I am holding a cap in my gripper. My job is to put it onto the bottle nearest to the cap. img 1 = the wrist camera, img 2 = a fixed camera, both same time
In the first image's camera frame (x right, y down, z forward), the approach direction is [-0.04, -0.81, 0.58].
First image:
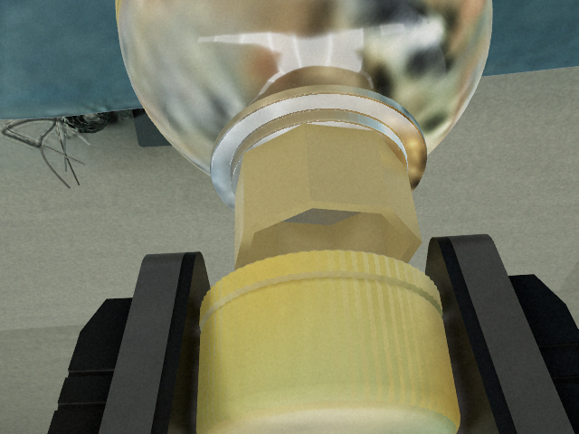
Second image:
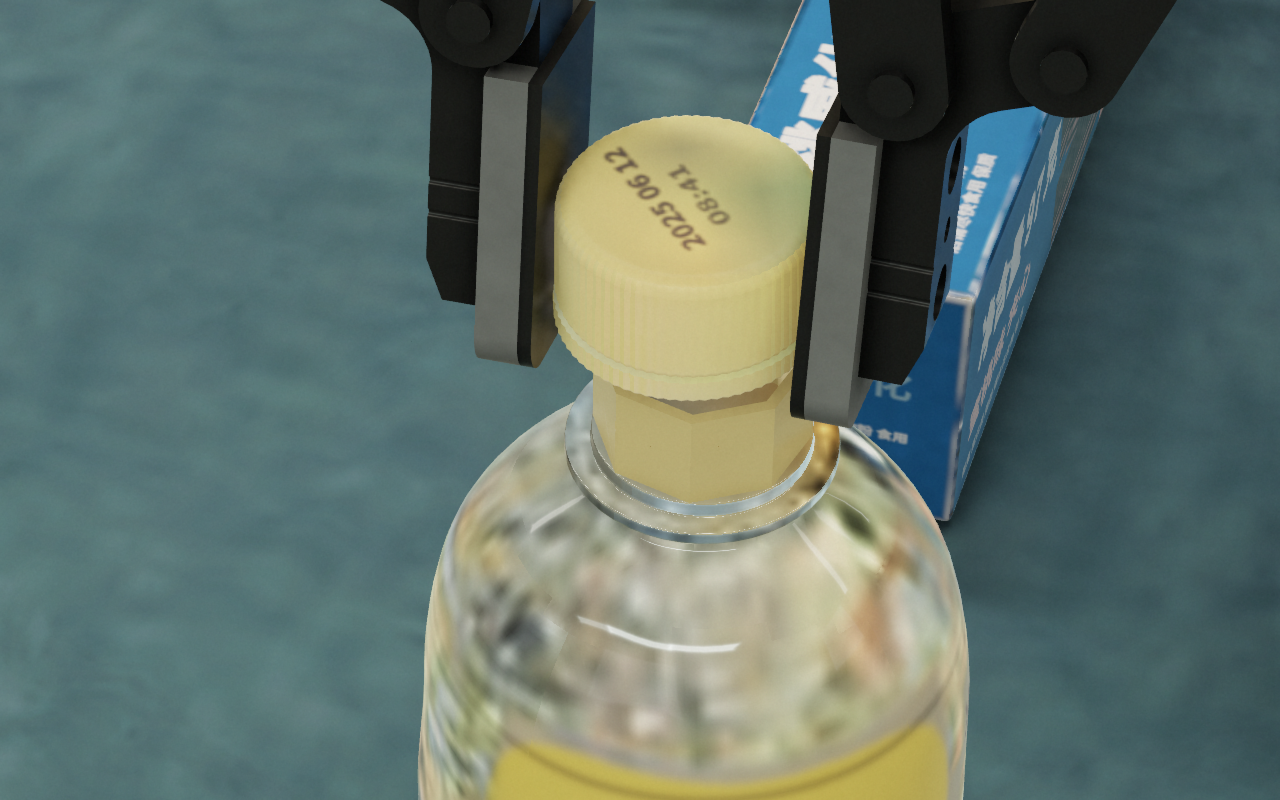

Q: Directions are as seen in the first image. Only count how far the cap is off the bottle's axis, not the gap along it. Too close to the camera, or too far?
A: Too far.
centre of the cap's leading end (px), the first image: (319, 311)
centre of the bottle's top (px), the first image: (326, 256)
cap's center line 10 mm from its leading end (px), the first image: (324, 387)
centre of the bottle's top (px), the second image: (704, 346)
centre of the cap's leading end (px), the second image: (689, 308)
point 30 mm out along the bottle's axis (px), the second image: (709, 148)
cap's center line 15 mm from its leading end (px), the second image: (689, 208)
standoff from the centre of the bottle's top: 7.2 mm
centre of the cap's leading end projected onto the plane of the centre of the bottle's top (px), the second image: (688, 354)
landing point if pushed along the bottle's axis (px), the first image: (315, 264)

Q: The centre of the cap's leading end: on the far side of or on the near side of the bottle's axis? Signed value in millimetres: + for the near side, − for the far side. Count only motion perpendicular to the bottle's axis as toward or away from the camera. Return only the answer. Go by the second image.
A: 1.4

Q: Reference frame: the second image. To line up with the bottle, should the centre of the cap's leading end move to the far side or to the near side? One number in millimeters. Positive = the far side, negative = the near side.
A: 1.4
